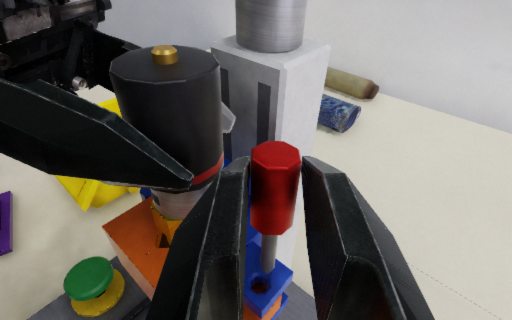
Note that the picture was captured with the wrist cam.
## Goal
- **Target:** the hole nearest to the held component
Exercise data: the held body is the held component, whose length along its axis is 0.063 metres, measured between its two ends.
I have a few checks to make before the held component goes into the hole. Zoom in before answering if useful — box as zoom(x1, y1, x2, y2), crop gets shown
zoom(210, 210, 310, 310)
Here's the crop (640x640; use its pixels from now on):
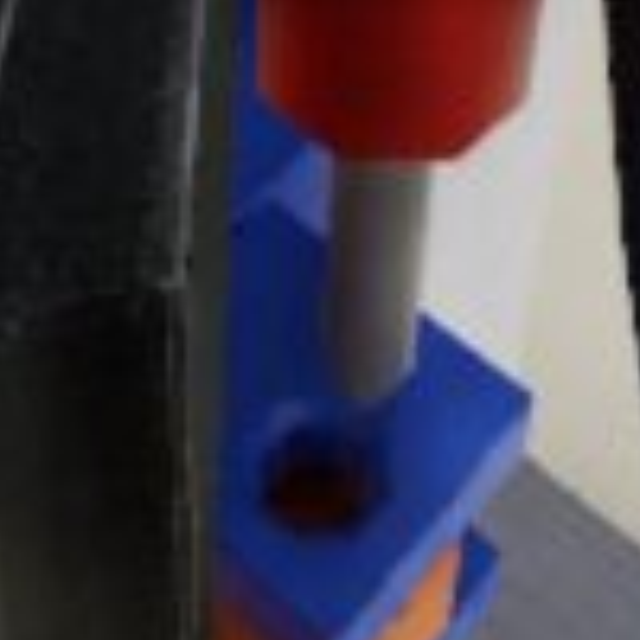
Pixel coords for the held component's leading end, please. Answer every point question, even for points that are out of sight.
[363, 394]
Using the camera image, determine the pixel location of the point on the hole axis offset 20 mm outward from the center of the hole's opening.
[326, 302]
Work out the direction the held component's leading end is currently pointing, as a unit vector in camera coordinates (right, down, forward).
[-0.02, 0.80, 0.59]
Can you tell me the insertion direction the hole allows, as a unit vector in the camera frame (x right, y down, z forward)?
[-0.02, 0.77, 0.63]
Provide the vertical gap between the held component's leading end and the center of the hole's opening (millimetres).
1 mm
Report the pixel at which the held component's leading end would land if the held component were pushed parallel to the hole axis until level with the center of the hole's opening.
[362, 403]
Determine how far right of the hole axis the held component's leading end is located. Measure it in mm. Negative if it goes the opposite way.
3
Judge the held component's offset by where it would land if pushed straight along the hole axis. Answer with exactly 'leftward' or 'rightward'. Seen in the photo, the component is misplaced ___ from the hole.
rightward
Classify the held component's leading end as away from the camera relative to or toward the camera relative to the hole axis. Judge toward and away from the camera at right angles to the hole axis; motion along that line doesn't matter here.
away
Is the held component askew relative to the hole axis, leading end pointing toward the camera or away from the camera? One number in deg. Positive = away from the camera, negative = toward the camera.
-3
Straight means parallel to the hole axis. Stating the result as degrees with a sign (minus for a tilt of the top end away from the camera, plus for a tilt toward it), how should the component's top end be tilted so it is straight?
+3°
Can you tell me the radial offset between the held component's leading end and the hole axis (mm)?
6 mm
